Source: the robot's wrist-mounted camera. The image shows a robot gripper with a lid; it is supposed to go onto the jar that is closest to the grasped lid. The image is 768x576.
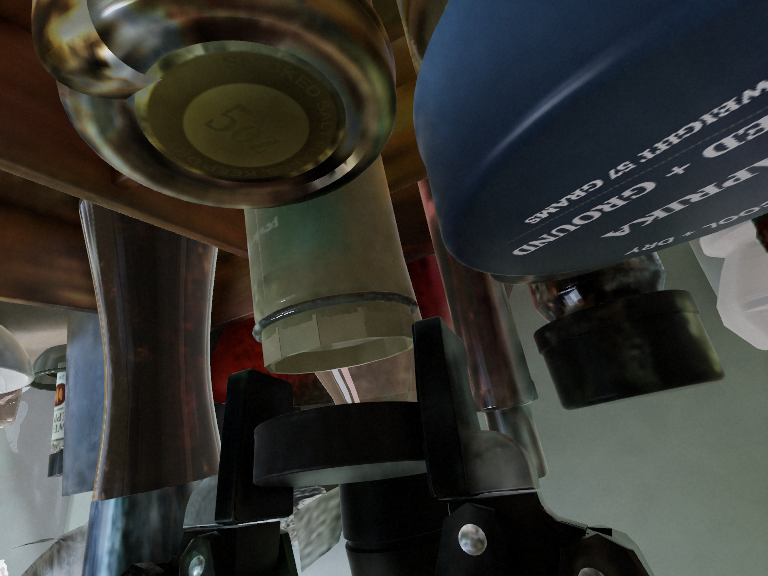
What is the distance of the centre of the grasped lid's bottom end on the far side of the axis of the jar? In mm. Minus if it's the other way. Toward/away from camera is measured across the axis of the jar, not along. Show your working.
Leading end at [354, 425], jar at [343, 357]
Gap along the axis ≈ 19.1 mm
Pushed straight on, it lands at [342, 353]
Its miss has a component of 3.9 px towards the camera
Scale that way ≈ 0.62 px/mm
Offset = 3.9 / 0.62 = 6.3 mm
So: -6.3

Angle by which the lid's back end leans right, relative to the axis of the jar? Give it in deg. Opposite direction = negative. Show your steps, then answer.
Leading end at [354, 425]
10 mm back along its center line: [357, 466]
If it were straight, that would be at [360, 466]
The difference has a component of 4.0 px left
At about 4.02 px/mm, that's 4.0 / 4.02 = 1.0 mm
Its back end leans asin(1.0 / 10) = 6° that way, so its leading end points right
So: -6

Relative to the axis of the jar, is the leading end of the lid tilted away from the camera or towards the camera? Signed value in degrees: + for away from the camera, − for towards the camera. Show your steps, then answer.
If it were straight, the lid would be seen about 89° from end-on
It's seen about 80° from end-on
Its back end leans 89 - 80 = 9° towards the camera, so its leading end points away from the camera
So: +9

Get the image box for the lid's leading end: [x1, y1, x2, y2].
[254, 400, 449, 442]

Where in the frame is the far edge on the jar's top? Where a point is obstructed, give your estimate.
[345, 368]

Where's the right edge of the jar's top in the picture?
[417, 343]

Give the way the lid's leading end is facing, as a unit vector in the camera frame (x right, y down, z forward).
[-0.10, -0.88, 0.47]

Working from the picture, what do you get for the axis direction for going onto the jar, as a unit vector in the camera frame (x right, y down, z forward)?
[-0.19, -0.93, 0.31]
